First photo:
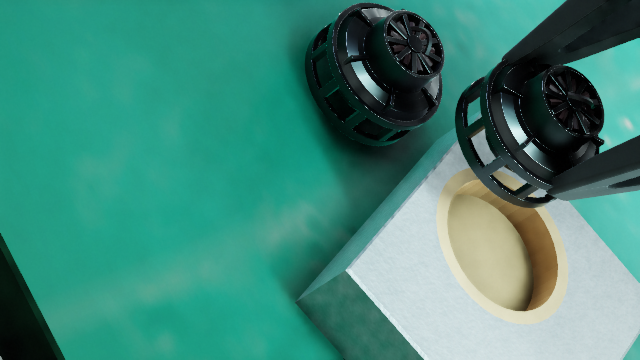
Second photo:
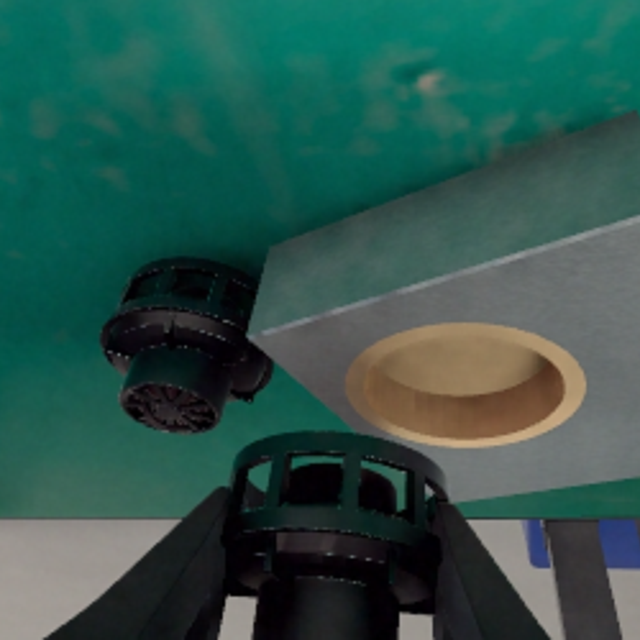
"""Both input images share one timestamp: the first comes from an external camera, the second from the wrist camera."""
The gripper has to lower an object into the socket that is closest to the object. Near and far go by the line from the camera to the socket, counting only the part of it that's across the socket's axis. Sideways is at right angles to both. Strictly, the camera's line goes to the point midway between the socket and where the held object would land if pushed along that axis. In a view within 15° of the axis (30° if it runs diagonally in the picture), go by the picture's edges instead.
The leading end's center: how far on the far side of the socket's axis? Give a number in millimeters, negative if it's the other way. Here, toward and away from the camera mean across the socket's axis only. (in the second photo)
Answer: 1
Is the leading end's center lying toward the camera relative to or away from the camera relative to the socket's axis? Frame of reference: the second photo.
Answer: Away
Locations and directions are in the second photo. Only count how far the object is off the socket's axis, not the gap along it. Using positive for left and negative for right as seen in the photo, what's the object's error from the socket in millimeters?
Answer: +23 mm
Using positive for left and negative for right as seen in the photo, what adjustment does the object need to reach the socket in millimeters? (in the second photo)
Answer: -23 mm
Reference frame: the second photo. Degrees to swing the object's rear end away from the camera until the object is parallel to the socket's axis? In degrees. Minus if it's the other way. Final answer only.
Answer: -1
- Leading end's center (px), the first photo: (510, 143)
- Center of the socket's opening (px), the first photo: (503, 244)
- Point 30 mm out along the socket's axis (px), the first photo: (576, 200)
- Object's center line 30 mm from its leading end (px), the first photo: (583, 94)
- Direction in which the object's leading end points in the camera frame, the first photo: [-0.57, 0.41, 0.71]
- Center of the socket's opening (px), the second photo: (462, 393)
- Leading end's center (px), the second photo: (339, 479)
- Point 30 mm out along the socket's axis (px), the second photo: (475, 571)
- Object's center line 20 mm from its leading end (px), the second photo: (327, 617)
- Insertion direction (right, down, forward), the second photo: [0.07, -0.65, 0.76]
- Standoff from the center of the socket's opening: 17 mm
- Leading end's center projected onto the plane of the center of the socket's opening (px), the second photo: (348, 390)
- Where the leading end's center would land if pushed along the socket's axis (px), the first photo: (470, 169)
